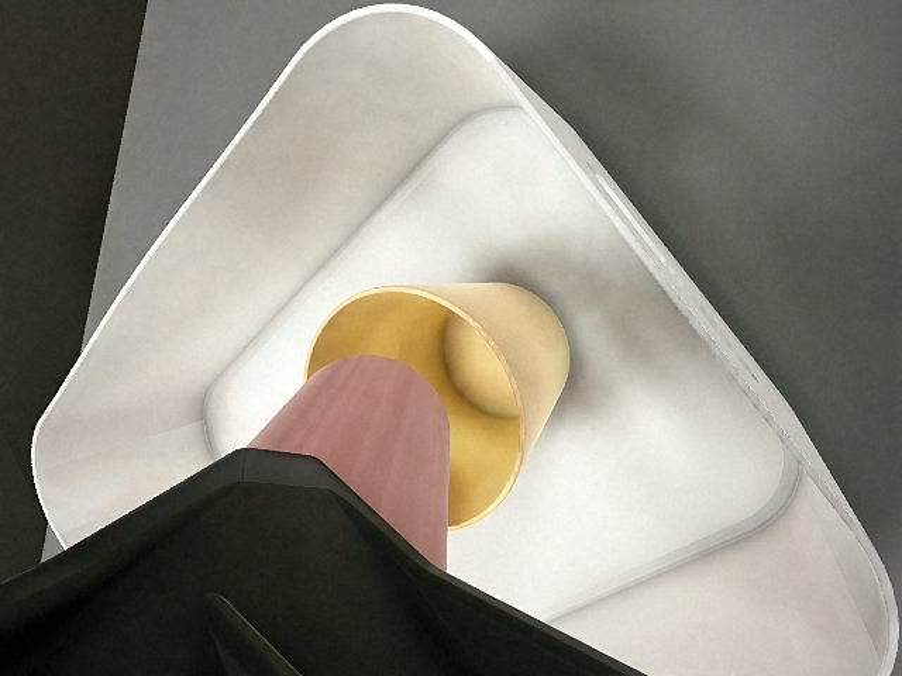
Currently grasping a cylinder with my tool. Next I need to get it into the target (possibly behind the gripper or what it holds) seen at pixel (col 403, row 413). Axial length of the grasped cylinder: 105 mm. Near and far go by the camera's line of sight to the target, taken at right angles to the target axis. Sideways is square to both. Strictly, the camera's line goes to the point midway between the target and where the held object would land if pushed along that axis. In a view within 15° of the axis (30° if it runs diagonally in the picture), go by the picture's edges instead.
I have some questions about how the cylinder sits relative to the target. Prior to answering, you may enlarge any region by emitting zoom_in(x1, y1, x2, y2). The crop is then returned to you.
zoom_in(180, 176, 680, 676)
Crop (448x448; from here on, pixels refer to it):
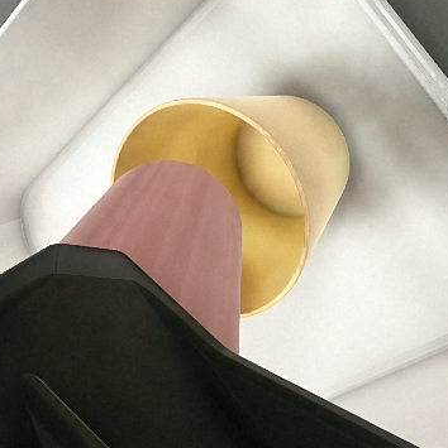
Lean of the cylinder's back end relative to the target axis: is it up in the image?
No
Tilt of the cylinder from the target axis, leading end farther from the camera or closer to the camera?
Farther
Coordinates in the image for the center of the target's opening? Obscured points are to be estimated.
(200, 213)
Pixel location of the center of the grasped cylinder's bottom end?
(169, 230)
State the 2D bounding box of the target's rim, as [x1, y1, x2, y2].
[113, 104, 303, 315]
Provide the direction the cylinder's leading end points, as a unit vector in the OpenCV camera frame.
[0.01, -0.19, 0.98]
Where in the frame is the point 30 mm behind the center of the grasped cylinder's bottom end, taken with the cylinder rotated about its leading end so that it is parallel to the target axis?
(102, 271)
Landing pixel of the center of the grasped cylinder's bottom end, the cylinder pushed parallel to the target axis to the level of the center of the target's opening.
(199, 211)
